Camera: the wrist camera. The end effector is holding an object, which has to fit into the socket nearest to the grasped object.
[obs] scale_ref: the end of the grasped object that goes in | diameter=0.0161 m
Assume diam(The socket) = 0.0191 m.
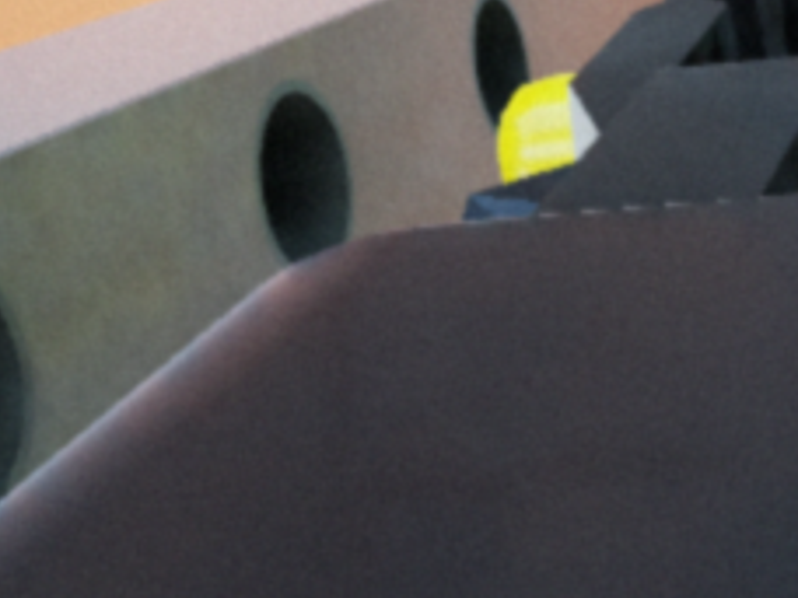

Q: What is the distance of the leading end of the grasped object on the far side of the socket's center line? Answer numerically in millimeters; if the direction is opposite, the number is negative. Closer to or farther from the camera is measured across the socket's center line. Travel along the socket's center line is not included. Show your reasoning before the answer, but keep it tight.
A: Leading end at x=514, y=158, socket at x=306, y=183
Gap along the axis ≈ 23.5 mm
Pushed straight in, it lands at x=288, y=185
Its miss has a component of 18.1 px closer to the camera
Scale that way ≈ 4.62 px/mm
Offset = 18.1 / 4.62 = 3.9 mm
Answer: -3.9
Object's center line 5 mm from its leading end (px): x=562, y=153
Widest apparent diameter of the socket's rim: 184 px
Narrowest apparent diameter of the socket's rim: 86 px
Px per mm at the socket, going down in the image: 9.7
